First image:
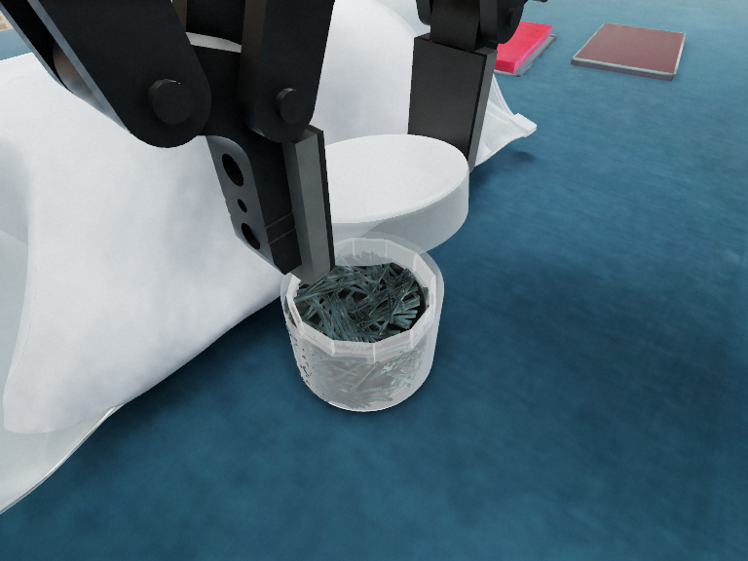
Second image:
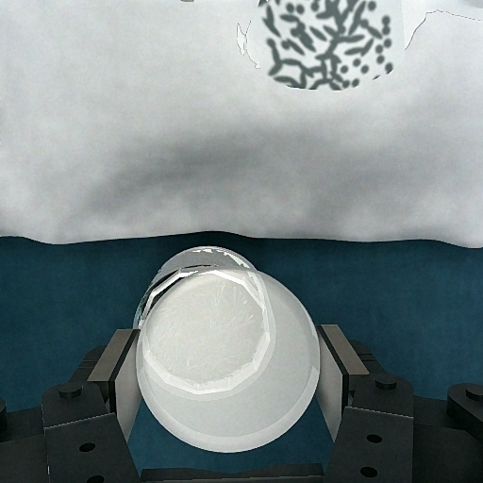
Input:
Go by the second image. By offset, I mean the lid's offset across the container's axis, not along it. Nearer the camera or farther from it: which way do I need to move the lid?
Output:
Farther from it.

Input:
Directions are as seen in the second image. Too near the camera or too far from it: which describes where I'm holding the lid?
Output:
Too near the camera.

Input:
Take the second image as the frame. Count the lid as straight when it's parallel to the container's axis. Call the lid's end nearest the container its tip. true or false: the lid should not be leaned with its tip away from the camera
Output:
true

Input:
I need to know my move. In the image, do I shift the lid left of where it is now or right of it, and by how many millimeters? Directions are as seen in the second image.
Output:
Left of it, 8.3 mm

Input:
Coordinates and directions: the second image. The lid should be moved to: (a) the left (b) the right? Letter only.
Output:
a

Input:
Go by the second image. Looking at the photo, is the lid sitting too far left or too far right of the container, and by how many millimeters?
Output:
Too far right, 8.3 mm
